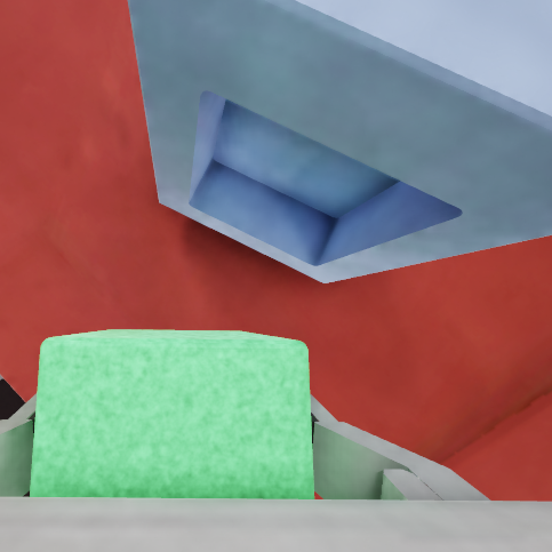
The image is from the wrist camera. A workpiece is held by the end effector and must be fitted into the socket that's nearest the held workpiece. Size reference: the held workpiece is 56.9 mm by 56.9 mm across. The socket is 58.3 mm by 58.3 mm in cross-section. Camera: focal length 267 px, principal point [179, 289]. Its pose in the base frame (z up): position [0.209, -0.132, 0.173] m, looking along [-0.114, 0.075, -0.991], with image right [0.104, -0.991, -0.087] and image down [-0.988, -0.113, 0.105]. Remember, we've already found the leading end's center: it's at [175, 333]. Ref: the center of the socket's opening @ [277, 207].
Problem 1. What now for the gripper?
Tilt the workpiece's back end 26 deg to the left, pivoting on its leading end. Move the workpiece 11.2 mm to the right and 4.6 mm toward the viewer. Then push it straight in.
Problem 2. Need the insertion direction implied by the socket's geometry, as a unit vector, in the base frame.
[0.91, -0.34, -0.22]
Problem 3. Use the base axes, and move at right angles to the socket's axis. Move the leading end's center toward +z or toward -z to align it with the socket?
+z
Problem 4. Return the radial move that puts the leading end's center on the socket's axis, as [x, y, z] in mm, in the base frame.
[-2.5, -10.5, 5.5]
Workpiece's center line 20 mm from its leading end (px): [174, 399]
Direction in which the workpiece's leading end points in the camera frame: [0.01, -0.99, 0.12]
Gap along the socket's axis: 48.4 mm
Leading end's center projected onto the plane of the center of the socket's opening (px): [241, 200]
